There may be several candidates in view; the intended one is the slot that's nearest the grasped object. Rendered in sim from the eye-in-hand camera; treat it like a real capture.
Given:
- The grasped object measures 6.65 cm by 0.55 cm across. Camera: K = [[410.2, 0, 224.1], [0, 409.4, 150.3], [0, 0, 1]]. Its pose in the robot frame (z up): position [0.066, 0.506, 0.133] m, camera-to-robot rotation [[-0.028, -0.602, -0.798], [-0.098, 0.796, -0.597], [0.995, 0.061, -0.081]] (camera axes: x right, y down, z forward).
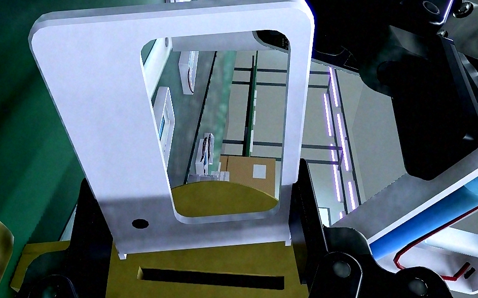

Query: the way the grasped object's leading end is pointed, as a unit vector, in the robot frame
[-0.99, 0.15, 0.04]
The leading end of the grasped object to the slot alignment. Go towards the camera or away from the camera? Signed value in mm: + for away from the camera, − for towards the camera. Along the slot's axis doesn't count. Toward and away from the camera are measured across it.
0
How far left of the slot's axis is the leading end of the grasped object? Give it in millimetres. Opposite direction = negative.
0
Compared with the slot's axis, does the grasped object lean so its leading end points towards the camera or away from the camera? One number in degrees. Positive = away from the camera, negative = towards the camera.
-9
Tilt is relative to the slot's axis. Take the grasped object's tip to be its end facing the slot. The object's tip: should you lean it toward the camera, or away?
away
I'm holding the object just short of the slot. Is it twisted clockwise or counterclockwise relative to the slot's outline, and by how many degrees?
Counterclockwise, 9 degrees.
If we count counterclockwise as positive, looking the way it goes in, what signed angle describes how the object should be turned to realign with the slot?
-9°
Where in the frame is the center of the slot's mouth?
[210, 277]
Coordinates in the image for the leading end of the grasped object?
[205, 246]
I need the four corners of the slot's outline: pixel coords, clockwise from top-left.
[139, 265], [284, 276], [284, 290], [136, 279]
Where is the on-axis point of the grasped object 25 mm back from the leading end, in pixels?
[199, 207]
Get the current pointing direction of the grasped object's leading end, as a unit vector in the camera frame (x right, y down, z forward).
[0.05, 0.71, 0.70]
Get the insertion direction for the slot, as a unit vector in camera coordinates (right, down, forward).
[0.03, 0.60, 0.80]
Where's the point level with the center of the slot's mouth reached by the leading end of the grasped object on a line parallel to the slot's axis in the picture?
[210, 277]
